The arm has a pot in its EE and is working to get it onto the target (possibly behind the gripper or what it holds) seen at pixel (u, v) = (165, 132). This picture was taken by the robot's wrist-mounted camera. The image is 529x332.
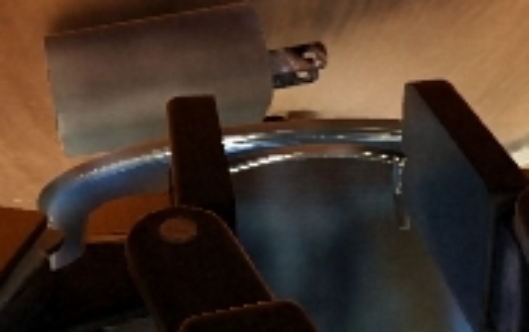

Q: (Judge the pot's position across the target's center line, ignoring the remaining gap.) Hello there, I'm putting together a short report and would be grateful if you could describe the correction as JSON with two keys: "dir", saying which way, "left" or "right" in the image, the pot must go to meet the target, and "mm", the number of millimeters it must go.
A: {"dir": "left", "mm": 18.8}
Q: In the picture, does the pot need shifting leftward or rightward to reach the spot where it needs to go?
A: It needs shifting leftward.
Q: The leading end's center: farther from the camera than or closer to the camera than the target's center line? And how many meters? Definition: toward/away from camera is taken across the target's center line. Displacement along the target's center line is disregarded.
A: Hard to tell from this view: somewhere between 0.0160 m closer and 0.0020 m closer. A closer look or another angle would help.
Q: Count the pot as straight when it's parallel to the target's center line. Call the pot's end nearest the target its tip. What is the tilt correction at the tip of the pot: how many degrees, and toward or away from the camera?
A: 5.7° toward the camera
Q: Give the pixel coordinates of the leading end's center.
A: (262, 185)
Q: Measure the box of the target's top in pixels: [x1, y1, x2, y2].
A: [56, 100, 276, 162]
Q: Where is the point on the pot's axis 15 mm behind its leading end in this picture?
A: (270, 255)
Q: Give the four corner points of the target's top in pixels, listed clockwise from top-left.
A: (56, 138), (276, 100), (260, 128), (64, 162)
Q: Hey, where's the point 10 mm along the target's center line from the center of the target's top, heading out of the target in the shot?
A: (173, 176)
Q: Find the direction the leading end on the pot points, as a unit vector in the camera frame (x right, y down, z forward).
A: [-0.08, -0.93, 0.37]
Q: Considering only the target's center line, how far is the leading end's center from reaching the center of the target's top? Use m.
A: 0.0166 m
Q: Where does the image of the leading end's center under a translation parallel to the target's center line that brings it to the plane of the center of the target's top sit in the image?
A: (247, 110)
